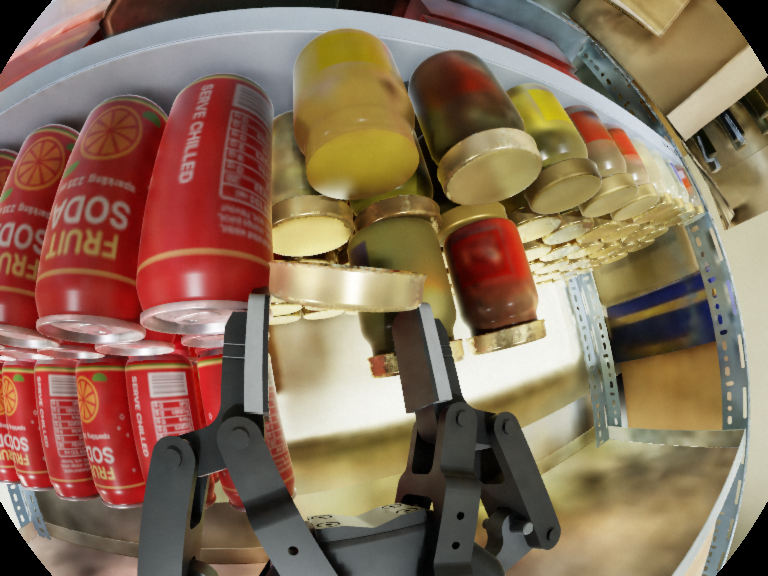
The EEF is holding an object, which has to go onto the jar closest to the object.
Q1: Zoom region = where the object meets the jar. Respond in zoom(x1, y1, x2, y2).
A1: zoom(160, 70, 500, 410)
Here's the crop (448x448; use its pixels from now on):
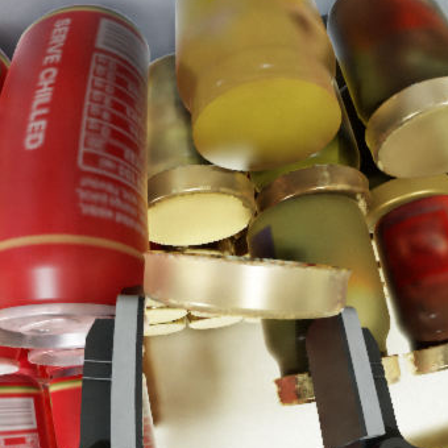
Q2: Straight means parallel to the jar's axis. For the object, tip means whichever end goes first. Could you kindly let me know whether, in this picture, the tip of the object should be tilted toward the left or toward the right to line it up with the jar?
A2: The tip should be tilted toward the left.
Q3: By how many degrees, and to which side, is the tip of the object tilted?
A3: 15° to the right
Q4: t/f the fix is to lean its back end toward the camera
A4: true
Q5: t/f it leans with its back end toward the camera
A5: false
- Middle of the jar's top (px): (268, 131)
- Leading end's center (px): (247, 258)
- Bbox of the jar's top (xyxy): [192, 78, 341, 171]
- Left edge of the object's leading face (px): (147, 250)
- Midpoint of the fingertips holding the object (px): (236, 330)
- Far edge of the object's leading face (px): (259, 258)
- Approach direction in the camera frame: [-0.19, -0.95, 0.24]
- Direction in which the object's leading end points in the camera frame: [0.09, -0.99, -0.08]
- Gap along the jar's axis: 38 mm
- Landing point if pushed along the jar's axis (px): (229, 135)
